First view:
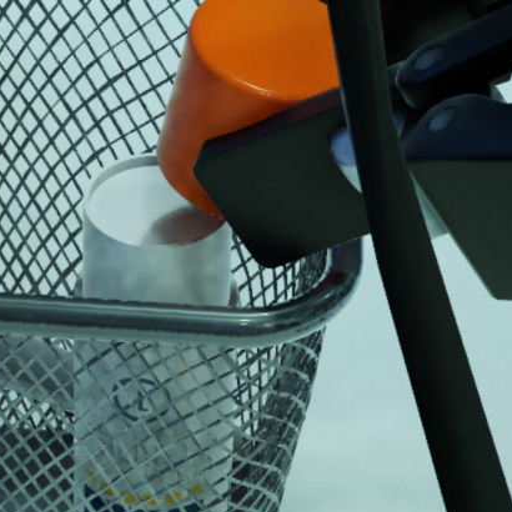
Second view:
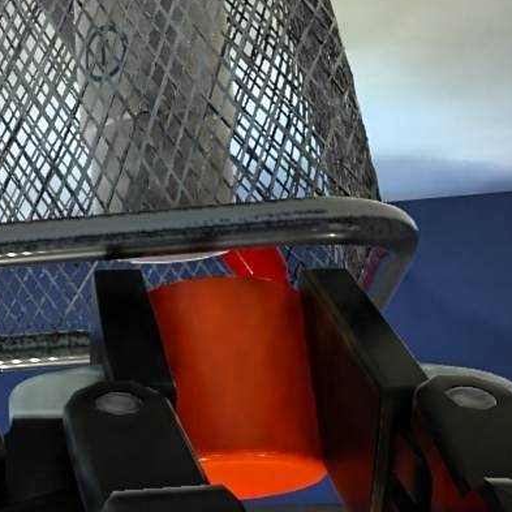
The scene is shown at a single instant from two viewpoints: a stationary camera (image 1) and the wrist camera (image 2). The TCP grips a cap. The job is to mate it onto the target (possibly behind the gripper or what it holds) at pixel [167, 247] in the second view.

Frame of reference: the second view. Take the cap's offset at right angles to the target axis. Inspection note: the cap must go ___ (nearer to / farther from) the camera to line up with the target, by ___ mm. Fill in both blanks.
Farther from, 13 mm
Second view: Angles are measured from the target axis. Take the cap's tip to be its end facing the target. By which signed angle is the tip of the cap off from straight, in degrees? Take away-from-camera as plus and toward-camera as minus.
+10.1°
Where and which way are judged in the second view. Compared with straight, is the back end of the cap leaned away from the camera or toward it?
Toward the camera
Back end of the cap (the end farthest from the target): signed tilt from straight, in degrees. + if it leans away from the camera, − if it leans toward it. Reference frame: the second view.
-10.1°
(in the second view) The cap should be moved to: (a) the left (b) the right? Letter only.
a
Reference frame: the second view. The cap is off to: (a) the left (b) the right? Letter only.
b
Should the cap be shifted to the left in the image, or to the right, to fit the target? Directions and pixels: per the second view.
It should be shifted to the left.
